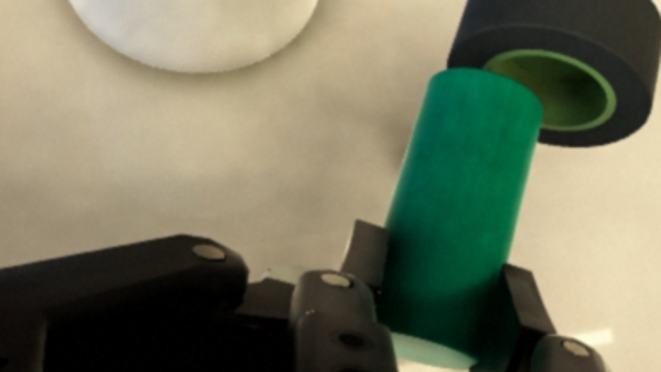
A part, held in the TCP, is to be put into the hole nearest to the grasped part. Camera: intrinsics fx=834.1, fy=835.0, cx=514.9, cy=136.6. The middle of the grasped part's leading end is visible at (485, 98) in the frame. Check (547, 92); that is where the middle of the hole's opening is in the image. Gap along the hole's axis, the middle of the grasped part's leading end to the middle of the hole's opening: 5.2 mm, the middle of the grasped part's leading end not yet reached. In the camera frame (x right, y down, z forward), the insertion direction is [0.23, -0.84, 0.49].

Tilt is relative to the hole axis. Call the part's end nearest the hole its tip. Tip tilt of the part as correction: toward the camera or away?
As correction, the tip should be tilted 4° away from the camera.

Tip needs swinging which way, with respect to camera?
Away from the camera.

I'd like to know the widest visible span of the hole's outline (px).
122 px

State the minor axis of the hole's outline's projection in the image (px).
66 px

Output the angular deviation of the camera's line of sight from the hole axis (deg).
57°

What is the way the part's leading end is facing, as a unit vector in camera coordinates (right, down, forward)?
[0.22, -0.87, 0.44]

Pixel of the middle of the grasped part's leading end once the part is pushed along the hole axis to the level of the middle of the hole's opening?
(491, 81)

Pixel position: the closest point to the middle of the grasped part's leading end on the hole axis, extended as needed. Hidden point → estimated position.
(542, 110)

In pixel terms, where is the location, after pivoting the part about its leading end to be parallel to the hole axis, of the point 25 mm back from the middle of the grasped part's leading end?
(458, 190)
